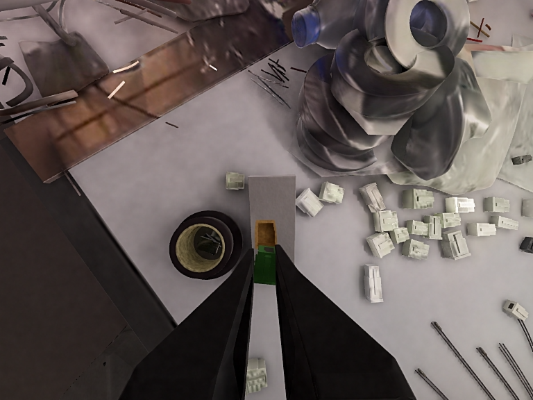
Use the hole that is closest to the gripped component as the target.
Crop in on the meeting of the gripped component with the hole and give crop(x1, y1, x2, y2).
crop(230, 200, 330, 300)
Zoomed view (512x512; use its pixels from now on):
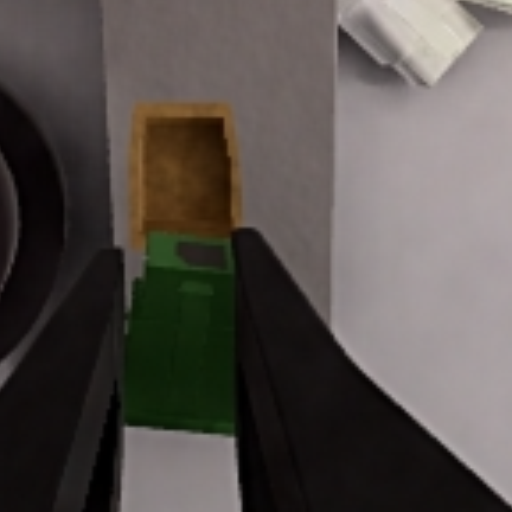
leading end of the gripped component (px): (186, 307)
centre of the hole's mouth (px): (184, 178)
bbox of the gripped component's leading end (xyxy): [121, 227, 254, 383]
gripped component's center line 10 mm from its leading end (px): (187, 360)
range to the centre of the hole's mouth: 15.3 cm
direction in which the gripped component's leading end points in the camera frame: [-0.01, -0.28, 0.96]
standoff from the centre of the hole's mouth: 35.9 mm
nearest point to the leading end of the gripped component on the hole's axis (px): (160, 307)
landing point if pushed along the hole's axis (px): (203, 178)

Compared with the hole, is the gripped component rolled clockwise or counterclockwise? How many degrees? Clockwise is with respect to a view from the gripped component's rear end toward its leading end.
9° clockwise

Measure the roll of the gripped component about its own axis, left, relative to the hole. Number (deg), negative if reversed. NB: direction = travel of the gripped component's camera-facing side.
-9

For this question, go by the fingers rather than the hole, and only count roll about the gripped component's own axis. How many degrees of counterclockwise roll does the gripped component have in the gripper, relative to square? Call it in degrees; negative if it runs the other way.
-8

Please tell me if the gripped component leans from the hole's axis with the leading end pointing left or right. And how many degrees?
5° left

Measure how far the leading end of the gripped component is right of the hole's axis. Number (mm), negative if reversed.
3.1

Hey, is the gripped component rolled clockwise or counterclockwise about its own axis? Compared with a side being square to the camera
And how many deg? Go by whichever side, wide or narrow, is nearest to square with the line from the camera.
8° clockwise

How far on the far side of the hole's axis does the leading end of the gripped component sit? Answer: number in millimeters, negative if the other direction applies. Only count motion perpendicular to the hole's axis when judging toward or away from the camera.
-0.6

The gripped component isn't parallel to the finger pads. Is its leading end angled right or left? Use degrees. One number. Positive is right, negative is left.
0
